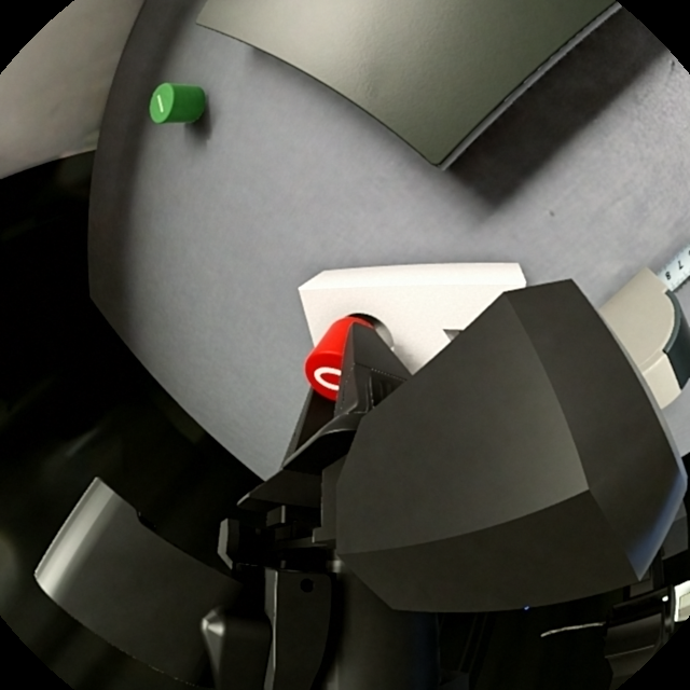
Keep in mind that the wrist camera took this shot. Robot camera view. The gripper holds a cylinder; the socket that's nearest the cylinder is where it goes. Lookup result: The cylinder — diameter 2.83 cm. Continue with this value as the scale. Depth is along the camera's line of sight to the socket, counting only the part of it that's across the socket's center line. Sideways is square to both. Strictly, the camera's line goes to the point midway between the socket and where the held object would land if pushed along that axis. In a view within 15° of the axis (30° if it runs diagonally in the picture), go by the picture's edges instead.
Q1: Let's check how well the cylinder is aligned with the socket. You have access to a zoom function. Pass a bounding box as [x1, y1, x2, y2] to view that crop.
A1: [310, 270, 460, 420]
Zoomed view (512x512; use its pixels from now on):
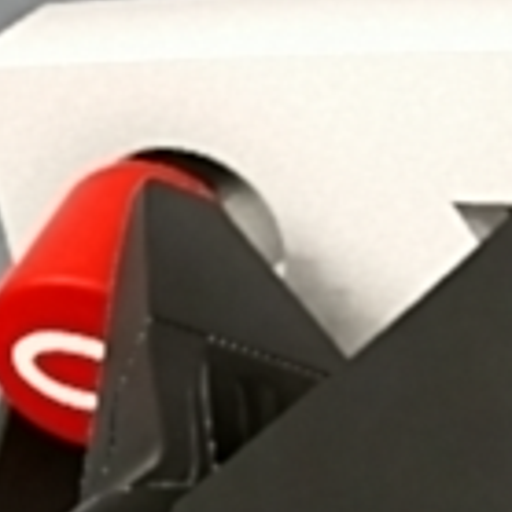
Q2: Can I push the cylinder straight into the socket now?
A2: No. Swing the cylinder's rear end 5° left, pivoting on its leading end. Shift the cylinder 3.5 mm right and 1.7 mm away from the camera. Then push it straight in.
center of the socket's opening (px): [182, 242]
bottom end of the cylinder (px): [151, 243]
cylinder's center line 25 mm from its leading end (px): [90, 355]
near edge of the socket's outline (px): [236, 170]
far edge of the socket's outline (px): [134, 305]
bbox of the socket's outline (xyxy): [85, 146, 285, 330]
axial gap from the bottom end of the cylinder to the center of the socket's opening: 6.8 mm
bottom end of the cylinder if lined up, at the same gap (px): [165, 265]
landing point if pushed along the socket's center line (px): [168, 221]
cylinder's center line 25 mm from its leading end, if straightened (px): [75, 342]
